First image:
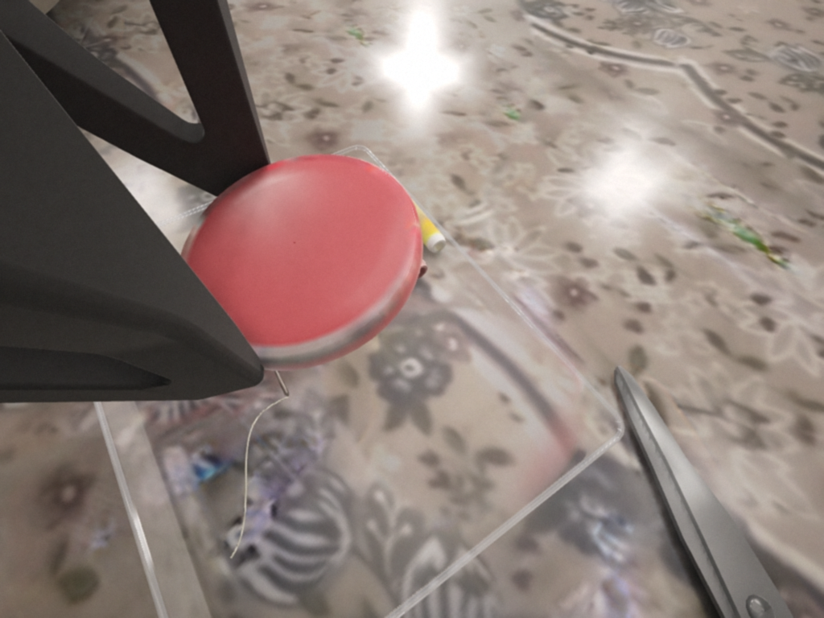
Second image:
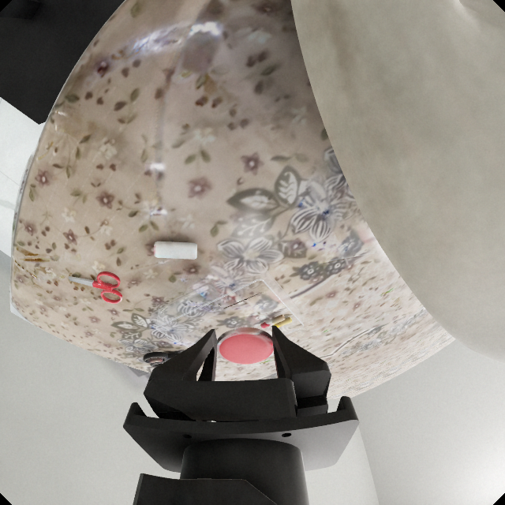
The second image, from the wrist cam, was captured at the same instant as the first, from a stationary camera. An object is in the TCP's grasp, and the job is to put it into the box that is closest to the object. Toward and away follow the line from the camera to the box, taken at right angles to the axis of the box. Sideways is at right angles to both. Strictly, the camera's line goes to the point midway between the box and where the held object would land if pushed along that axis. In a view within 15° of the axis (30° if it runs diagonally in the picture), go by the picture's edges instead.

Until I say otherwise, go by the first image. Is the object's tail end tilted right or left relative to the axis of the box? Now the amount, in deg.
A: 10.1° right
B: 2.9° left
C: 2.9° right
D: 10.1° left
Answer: D
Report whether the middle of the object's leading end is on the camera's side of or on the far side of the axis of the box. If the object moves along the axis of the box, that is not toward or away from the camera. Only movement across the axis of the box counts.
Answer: far side
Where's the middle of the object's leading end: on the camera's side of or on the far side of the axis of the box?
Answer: far side
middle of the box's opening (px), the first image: [313, 338]
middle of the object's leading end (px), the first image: [304, 258]
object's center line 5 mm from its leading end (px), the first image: [295, 244]
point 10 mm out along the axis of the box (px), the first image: [305, 313]
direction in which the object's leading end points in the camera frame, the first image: [0.14, 0.46, 0.87]
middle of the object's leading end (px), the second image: [245, 344]
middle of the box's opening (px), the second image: [232, 329]
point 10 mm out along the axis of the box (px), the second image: [233, 339]
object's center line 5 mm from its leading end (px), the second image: [245, 349]
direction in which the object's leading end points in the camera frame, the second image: [-0.05, -0.53, 0.84]
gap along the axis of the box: 15.4 mm
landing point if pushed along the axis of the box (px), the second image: [243, 328]
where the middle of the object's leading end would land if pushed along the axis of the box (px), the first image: [317, 302]
